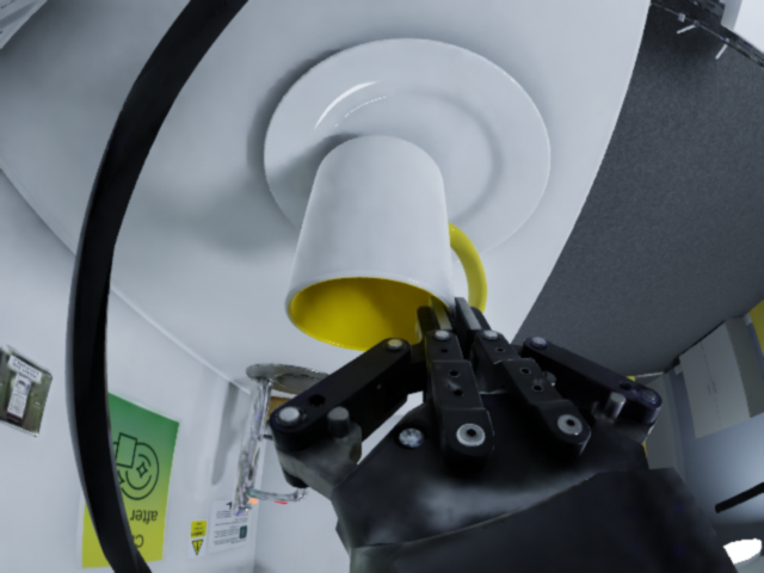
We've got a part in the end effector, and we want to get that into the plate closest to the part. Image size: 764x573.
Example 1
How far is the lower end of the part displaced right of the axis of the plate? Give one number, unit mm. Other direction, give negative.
-18

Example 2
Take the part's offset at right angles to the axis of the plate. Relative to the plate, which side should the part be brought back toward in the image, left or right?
Right

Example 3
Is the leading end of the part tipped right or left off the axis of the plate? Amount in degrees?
0 degrees

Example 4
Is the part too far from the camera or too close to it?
Too far from the camera, by 3 mm.

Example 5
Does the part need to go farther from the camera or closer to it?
Closer to the camera, by 3 mm.
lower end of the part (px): (379,187)
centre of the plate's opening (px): (407,183)
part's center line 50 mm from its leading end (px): (374,246)
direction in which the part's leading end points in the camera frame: [0.05, -0.85, 0.53]
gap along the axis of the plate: 2 mm
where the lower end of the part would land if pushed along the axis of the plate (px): (379,185)
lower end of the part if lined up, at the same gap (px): (407,185)
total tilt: 1 degree
